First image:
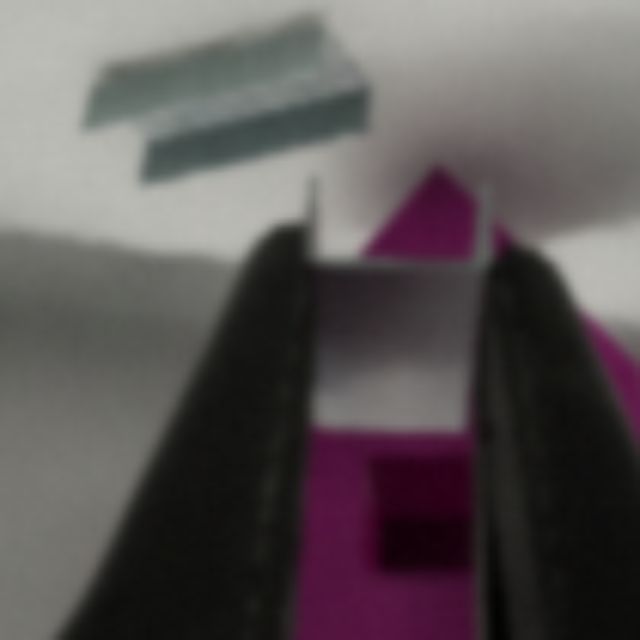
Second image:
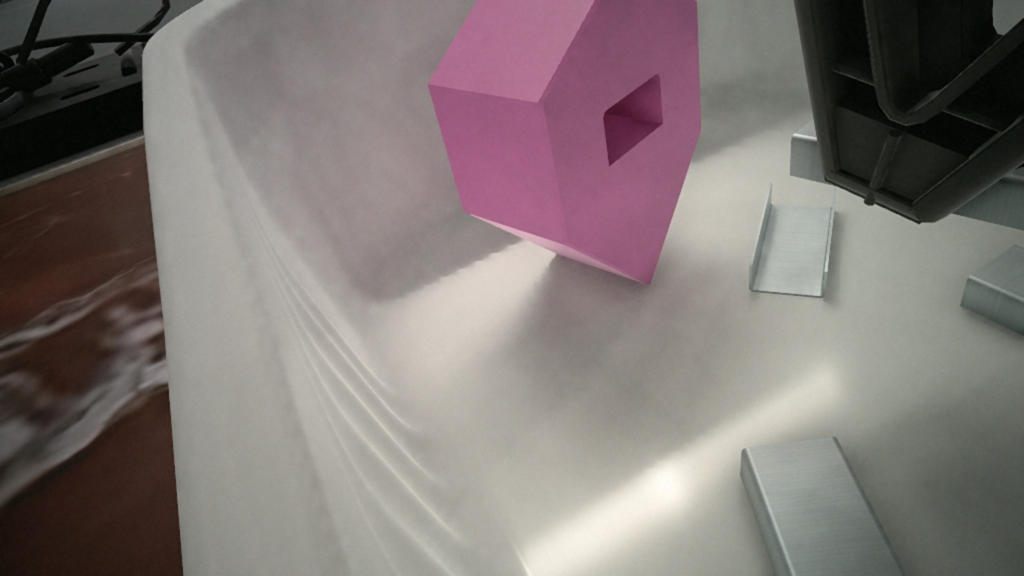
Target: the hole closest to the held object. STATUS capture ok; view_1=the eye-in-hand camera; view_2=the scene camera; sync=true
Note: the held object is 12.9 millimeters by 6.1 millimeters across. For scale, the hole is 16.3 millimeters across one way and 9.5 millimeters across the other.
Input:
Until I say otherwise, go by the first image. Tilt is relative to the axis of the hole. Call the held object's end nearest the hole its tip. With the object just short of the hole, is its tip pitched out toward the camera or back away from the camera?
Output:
Back away from the camera
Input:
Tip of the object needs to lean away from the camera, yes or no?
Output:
No
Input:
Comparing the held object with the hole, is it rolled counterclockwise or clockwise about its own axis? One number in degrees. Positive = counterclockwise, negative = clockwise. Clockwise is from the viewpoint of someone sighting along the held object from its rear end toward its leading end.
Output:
-1
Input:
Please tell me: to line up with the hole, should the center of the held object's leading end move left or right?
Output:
Right
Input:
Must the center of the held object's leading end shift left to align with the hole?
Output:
No
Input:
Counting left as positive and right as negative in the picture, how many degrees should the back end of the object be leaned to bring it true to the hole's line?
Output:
5°
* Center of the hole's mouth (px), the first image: (446, 511)
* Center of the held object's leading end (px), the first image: (391, 388)
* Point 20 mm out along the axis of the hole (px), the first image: (434, 427)
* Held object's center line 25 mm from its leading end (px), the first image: (397, 246)
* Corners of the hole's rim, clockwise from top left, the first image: (365, 456), (525, 452), (533, 569), (362, 572)
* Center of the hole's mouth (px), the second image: (634, 118)
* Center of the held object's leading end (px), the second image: (815, 136)
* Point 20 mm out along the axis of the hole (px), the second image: (747, 137)
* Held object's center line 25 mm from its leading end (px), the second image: (1018, 174)
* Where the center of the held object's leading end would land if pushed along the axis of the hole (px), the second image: (644, 109)
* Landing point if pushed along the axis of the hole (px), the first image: (415, 513)
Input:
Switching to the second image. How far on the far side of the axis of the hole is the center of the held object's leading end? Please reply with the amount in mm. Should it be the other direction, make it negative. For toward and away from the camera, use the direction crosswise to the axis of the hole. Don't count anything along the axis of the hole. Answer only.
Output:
3
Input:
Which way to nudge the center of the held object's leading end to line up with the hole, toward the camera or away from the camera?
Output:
Toward
